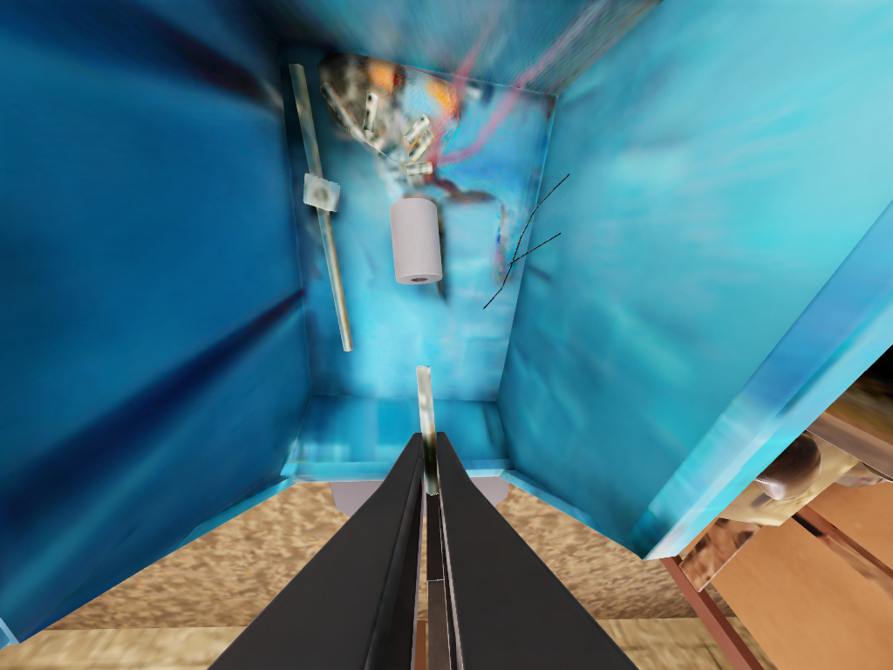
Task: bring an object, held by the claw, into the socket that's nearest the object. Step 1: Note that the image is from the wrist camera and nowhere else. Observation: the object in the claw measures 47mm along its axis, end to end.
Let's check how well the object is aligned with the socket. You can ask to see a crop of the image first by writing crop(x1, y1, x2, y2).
crop(300, 200, 560, 460)
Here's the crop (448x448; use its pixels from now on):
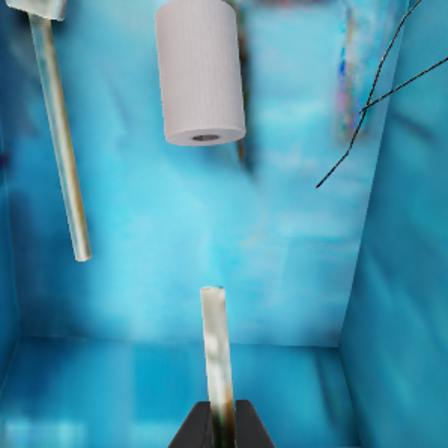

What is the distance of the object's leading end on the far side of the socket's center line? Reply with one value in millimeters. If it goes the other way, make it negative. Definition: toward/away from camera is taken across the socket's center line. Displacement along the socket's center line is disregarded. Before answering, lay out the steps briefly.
Leading end at (212, 286), socket at (205, 137)
Gap along the axis ≈ 33.7 mm
Pushed straight in, it lands at (198, 132)
Its miss has a component of 6.1 px toward the camera
Scale that way ≈ 0.98 px/mm
Offset = 6.1 / 0.98 = 6.2 mm
Final answer: -6.2

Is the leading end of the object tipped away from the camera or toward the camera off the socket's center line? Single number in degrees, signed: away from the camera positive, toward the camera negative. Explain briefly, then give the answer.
If it were straight, the object would be seen about 96° from end-on
It's seen about 96° from end-on
Its rear end leans 96 - 96 = 0°
Final answer: 0
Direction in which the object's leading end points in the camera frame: [-0.08, -1.00, 0.01]
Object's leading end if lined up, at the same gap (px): (218, 283)
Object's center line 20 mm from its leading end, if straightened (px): (220, 378)
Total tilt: 1°
